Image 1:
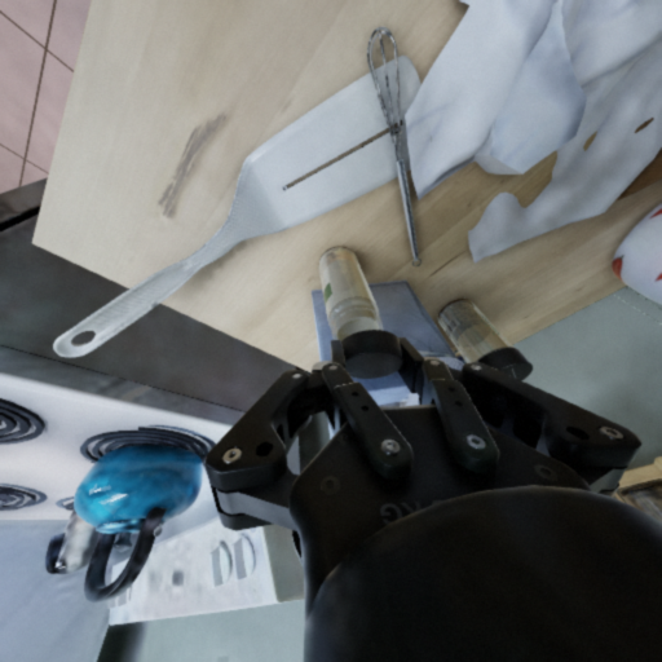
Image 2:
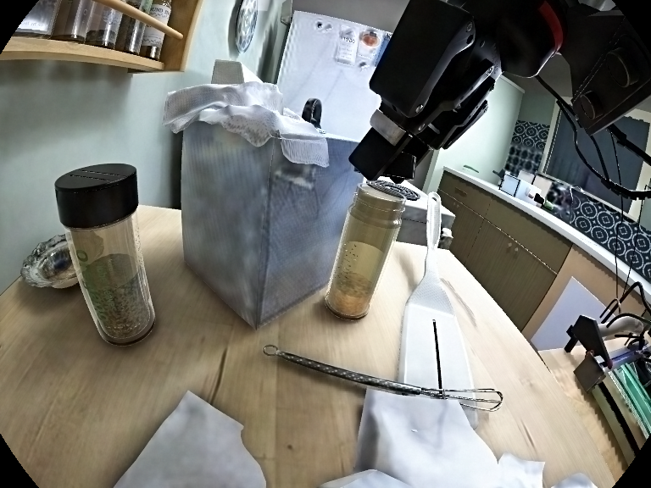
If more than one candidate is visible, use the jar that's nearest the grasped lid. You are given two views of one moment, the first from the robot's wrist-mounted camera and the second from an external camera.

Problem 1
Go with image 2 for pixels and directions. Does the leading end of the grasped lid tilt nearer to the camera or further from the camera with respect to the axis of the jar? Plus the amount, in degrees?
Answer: Nearer, 10.4°

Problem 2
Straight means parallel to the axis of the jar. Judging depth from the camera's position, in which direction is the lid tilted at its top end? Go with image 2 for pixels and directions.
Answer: Away from the camera's position

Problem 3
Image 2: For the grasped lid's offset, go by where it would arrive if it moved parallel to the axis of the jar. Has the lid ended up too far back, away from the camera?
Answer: No

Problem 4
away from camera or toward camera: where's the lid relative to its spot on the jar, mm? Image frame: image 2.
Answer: toward camera, 4.3 mm

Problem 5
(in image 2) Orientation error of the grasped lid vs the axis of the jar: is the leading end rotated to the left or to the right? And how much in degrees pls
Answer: Right, 8.0°

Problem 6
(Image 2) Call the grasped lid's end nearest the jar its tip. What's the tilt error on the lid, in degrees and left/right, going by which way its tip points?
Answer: 8.0° right

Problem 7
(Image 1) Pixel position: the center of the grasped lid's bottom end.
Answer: [368, 346]

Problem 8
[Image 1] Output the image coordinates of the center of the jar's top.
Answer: [358, 335]

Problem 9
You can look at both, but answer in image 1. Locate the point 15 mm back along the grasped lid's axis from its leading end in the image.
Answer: [371, 366]

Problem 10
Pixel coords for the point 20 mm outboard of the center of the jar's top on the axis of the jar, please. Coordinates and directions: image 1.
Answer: [365, 356]

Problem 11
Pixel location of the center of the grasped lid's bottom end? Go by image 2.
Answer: [383, 175]

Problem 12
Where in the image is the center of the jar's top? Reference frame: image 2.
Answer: [382, 191]

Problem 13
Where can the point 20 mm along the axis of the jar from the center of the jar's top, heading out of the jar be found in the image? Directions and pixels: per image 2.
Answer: [389, 164]

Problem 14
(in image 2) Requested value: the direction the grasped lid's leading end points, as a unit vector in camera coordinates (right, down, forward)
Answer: [-0.11, 0.96, 0.25]

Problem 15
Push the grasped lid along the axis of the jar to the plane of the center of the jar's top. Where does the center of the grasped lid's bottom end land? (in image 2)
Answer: [379, 191]

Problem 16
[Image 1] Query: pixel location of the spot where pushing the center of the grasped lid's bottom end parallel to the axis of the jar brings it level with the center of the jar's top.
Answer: [364, 334]

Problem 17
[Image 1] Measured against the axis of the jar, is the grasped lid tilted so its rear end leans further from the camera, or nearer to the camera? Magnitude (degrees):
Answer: Further, 9.3°
